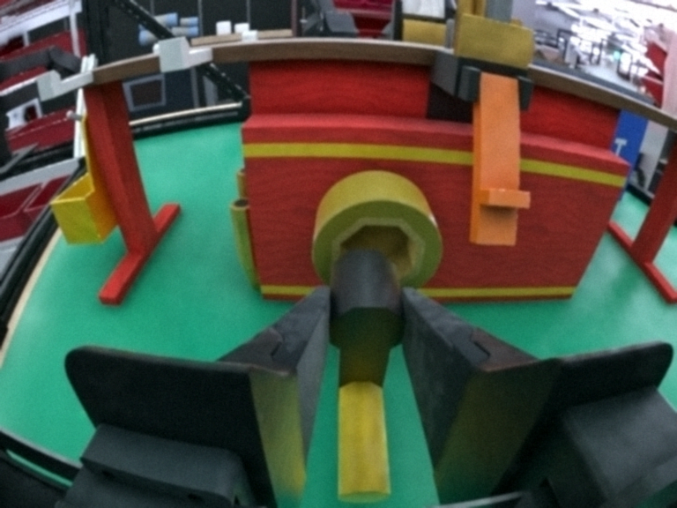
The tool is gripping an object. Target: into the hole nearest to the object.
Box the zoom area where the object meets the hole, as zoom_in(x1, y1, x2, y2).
zoom_in(130, 148, 490, 508)
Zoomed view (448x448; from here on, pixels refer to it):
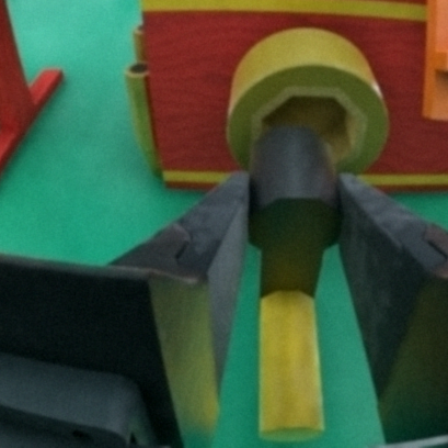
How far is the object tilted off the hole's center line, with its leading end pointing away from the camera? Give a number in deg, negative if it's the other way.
1
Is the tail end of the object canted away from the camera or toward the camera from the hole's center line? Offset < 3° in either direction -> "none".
none
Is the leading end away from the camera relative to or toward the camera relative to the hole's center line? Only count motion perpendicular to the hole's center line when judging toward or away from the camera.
away
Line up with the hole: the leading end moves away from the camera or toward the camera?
toward
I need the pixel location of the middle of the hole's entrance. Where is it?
[308, 136]
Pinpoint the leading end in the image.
[289, 157]
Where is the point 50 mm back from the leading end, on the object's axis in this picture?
[301, 318]
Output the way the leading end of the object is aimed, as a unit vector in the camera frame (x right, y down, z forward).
[0.00, -0.58, 0.81]
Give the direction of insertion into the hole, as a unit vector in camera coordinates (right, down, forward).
[0.01, -0.61, 0.80]
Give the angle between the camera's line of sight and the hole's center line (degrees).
38°
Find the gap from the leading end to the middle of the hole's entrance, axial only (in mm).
7.0 mm
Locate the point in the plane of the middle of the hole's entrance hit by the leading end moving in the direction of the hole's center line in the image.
[288, 142]
